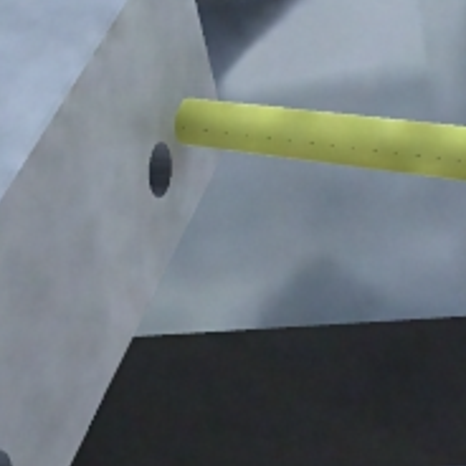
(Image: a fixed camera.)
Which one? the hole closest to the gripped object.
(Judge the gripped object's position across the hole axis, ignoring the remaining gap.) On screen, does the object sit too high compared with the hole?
Yes
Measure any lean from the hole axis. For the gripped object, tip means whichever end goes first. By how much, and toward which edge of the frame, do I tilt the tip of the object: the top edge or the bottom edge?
5° toward the bottom edge
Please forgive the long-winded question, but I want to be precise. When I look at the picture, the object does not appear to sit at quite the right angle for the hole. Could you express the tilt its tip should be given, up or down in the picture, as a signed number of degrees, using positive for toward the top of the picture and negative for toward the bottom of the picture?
-5°
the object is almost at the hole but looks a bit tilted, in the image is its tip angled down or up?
its tip is angled up.
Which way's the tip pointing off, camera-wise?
Away from the camera.
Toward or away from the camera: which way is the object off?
Away from the camera
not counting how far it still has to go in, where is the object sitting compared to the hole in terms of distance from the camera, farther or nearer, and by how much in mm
farther, 3 mm
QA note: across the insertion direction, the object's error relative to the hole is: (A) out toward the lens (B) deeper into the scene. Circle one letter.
B
